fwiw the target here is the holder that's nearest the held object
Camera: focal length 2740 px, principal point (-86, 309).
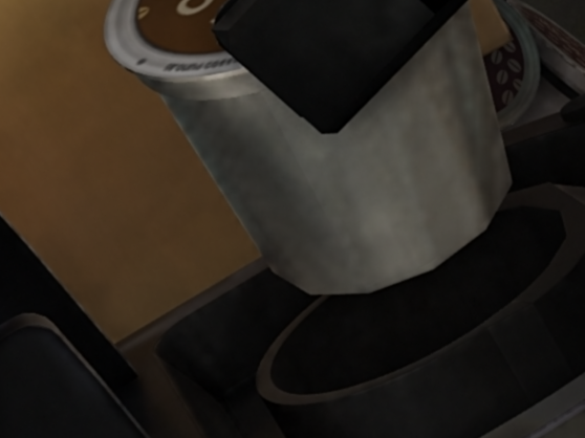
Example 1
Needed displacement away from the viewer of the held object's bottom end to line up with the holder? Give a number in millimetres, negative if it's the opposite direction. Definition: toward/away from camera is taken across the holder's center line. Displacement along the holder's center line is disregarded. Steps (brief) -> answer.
Lower end at (390, 214), holder at (417, 300)
Gap along the axis ≈ 7.8 mm
Pushed straight in, it lands at (416, 259)
Its miss has a component of 36.3 px away from the viewer
Scale that way ≈ 2.31 px/mm
Offset = 36.3 / 2.31 = 15.7 mm
So: -15.7

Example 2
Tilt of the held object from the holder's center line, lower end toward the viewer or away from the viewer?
Away

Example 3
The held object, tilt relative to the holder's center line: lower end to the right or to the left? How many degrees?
Left, 4 degrees

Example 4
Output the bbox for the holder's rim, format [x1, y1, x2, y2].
[274, 209, 568, 395]

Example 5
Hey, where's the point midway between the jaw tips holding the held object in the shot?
(196, 29)

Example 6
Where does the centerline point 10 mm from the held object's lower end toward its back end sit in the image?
(365, 159)

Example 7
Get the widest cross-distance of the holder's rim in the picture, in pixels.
331 px

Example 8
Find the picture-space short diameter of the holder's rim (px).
109 px

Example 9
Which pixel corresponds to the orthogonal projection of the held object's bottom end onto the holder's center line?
(390, 253)

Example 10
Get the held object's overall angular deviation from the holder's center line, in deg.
15 degrees
